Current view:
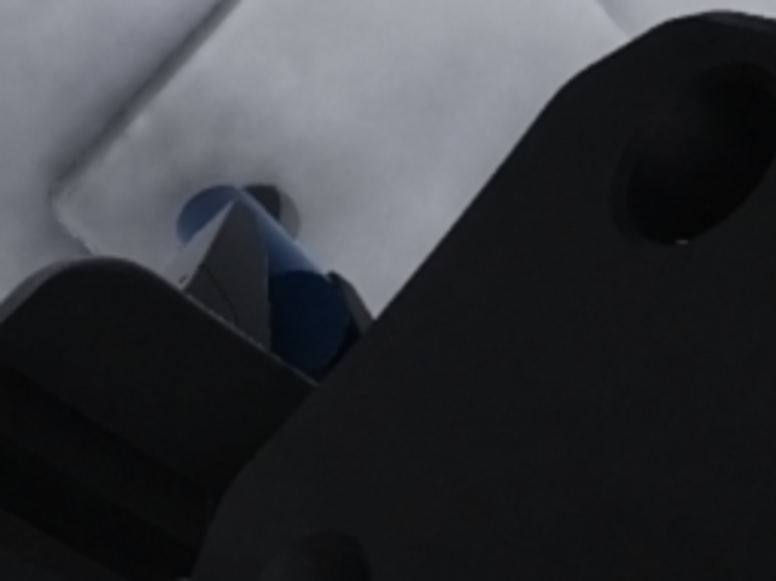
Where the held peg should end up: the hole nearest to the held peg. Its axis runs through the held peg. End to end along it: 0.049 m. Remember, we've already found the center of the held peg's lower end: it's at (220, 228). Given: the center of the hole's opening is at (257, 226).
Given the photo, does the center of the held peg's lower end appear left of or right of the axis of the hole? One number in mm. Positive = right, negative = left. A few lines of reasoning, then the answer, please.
Leading end at (220, 228), hole at (257, 226)
Gap along the axis ≈ 11.5 mm
Pushed straight in, it lands at (207, 212)
Its miss has a component of 50.8 px left
Scale that way ≈ 5.13 px/mm
Offset = 50.8 / 5.13 = 9.9 mm
Answer: -9.9
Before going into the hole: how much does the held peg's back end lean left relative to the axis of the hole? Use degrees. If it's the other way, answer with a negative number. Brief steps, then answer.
Leading end at (220, 228)
30 mm back along its center line: (260, 282)
If it were straight, that would be at (262, 279)
The difference has a component of 2.6 px left
At about 6.43 px/mm, that's 2.6 / 6.43 = 0.4 mm
Its back end leans asin(0.4 / 30) = 1° that way, so its leading end points right
Answer: 1
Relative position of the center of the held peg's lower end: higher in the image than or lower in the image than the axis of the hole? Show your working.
Leading end at (220, 228), hole at (257, 226)
Gap along the axis ≈ 11.5 mm
Pushed straight in, it lands at (207, 212)
Its miss has a component of 17.2 px up in the image
Scale that way ≈ 5.04 px/mm
Offset = 17.2 / 5.04 = 3.4 mm
Answer: higher
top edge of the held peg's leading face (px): (221, 184)
